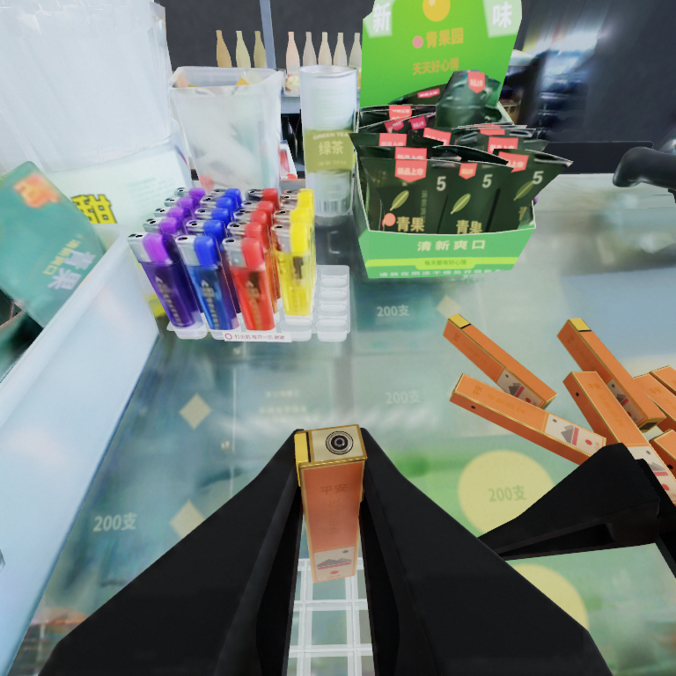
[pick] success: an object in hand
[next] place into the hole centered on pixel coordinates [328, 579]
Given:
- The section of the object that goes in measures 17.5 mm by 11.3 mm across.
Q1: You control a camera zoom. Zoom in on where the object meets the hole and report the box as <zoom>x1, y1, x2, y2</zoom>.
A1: <zoom>260, 500, 420, 660</zoom>
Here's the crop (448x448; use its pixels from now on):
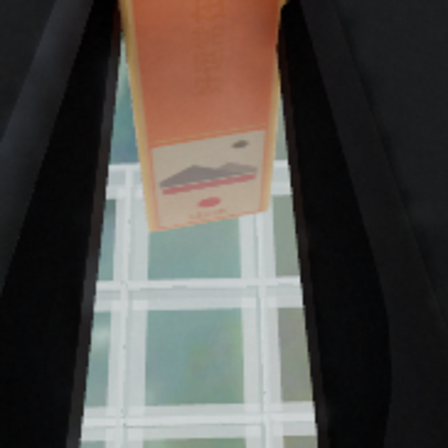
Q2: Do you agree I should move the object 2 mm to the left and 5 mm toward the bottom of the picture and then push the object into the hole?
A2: Not yet. Tilt the object's top 9° toward the bottom of the picture, pivoting on its bottom. Twist it 7° clockwise, as seen from its top. Then make that move, and push it straight in.
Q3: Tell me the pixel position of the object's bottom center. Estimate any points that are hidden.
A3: (204, 178)
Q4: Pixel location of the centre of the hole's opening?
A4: (193, 223)
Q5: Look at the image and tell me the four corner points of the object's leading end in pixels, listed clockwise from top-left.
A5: (141, 145), (256, 126), (270, 213), (147, 234)
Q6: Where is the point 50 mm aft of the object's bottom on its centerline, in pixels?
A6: (201, 8)
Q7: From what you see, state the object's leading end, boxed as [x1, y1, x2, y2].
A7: [141, 126, 270, 234]
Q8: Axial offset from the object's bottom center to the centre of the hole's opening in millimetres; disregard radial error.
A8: Unclear when looking along the axis: roughly 0 to 9 mm. A side view would settle it.
